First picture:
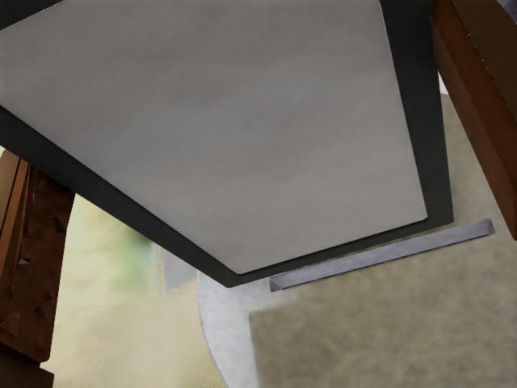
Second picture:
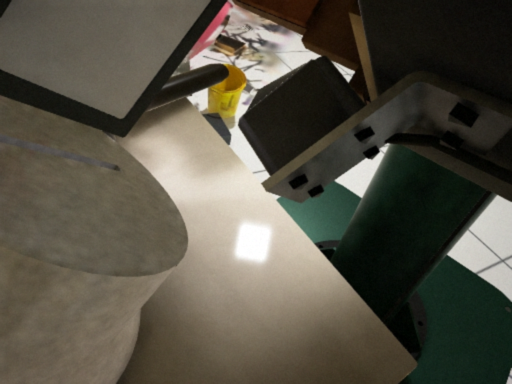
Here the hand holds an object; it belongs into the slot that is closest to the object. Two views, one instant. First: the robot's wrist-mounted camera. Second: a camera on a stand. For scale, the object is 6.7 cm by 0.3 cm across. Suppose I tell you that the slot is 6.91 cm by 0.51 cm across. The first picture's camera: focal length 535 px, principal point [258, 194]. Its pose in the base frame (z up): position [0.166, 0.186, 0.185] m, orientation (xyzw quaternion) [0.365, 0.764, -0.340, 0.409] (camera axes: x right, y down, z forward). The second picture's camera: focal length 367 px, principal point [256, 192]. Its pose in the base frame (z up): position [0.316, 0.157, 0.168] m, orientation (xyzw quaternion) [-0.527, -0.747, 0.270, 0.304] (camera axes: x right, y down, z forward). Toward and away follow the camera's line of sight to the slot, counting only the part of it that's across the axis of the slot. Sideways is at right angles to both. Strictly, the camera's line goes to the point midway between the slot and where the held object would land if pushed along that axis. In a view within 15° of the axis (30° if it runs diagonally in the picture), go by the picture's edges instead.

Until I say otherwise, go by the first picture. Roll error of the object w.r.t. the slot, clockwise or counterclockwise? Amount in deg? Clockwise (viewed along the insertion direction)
Counterclockwise, 1.0 degrees
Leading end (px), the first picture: [334, 252]
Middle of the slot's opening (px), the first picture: [375, 256]
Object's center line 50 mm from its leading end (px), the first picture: [278, 178]
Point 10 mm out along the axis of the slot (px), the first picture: [370, 246]
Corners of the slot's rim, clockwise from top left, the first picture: [268, 277], [489, 217], [496, 233], [270, 292]
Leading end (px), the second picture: [50, 111]
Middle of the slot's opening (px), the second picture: [51, 151]
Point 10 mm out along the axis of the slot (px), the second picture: [67, 129]
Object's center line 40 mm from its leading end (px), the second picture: [122, 8]
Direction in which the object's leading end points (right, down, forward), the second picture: [-0.64, 0.75, 0.16]
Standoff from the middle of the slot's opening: 14.5 mm
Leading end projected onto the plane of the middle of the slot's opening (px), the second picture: [26, 145]
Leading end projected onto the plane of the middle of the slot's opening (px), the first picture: [344, 267]
